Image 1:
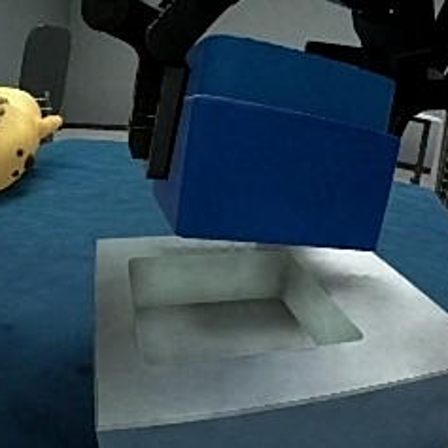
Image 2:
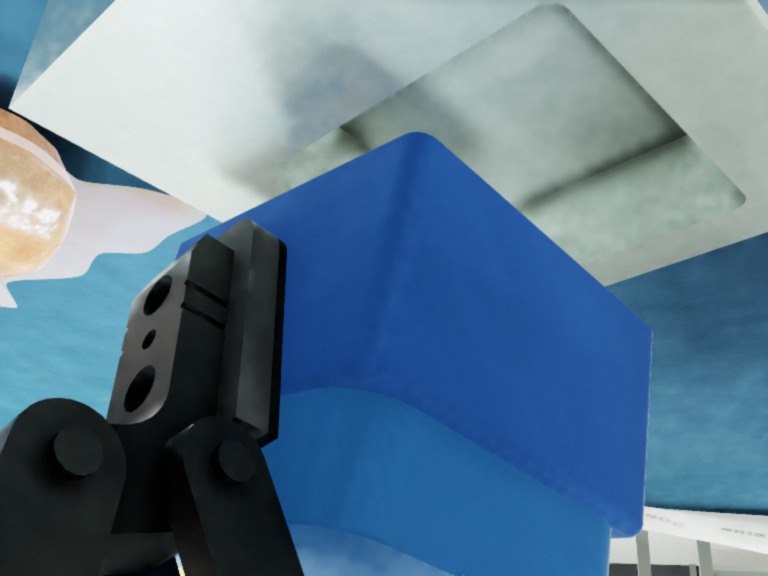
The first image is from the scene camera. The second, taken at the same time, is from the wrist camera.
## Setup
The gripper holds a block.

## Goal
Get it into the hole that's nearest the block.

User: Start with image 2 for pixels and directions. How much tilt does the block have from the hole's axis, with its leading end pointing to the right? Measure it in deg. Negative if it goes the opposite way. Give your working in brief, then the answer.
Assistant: Leading end at (410, 288)
50 mm back along its center line: (350, 561)
If it were straight, that would be at (393, 567)
The difference has a component of 42.5 px to the left
At about 6.37 px/mm, that's 42.5 / 6.37 = 6.7 mm
Its rear end leans asin(6.7 / 50) = 8° that way, so its leading end points to the right
Answer: 8

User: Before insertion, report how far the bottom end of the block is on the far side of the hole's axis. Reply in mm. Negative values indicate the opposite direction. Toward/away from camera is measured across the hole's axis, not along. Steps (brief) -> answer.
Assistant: Image 2: leading end at (410, 288), hole at (507, 187)
Image 1: leading end at (252, 217), hole at (232, 294)
Let g be the gap along the axis, d the offset away from image 2's camera, and s the offset to the right in image 2
s ≈ -17.9 mm
In image 2 it looks 18.2 mm out along the axis: 0.81 g + 0.59 d + 0.04 s = 18.2
In image 1 it looks 4.9 mm across the axis (right is positive): -0.92 d - 0.39 s = 4.9
Solving: g = 21.7 mm, d = 2.3 mm
Answer: 2.3

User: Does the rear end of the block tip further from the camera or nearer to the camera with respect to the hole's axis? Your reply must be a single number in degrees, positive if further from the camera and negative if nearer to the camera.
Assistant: -1
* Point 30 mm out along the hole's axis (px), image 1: (239, 208)
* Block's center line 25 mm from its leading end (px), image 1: (264, 147)
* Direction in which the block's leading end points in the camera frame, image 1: [-0.16, 0.92, 0.36]
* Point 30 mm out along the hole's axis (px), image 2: (508, 326)
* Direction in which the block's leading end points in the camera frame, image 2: [0.20, -0.85, 0.49]
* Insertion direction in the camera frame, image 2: [0.07, -0.87, 0.48]
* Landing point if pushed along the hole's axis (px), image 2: (415, 192)
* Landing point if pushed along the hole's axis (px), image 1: (247, 272)
